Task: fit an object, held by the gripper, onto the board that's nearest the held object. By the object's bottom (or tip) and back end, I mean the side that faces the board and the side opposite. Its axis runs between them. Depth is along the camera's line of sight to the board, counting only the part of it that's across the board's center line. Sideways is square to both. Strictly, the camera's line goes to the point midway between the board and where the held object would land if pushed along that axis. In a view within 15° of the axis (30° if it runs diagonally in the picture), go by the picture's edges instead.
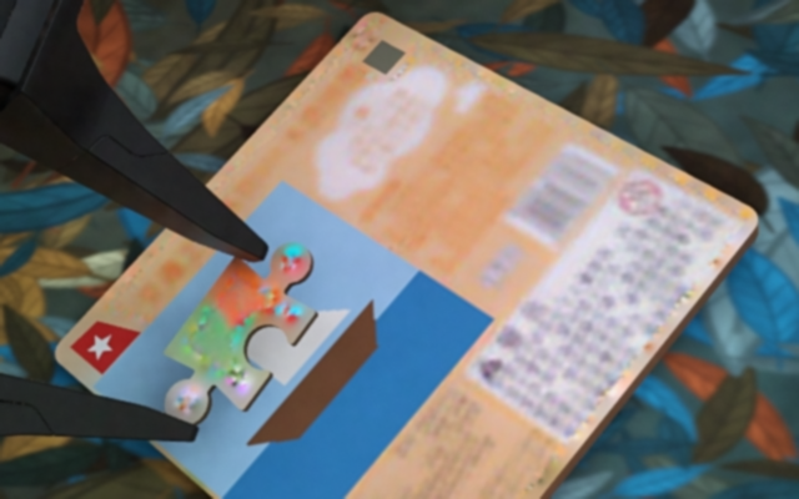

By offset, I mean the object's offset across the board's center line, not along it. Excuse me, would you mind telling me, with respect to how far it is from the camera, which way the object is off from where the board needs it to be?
Too near the camera
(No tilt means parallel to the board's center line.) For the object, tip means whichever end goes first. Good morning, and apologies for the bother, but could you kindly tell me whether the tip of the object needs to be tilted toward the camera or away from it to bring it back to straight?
Toward
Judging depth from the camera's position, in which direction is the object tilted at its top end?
Toward the camera's position
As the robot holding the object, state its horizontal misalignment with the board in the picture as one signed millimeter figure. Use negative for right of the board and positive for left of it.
+37.2 mm
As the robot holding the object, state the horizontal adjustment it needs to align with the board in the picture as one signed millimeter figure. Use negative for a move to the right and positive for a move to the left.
-37.2 mm
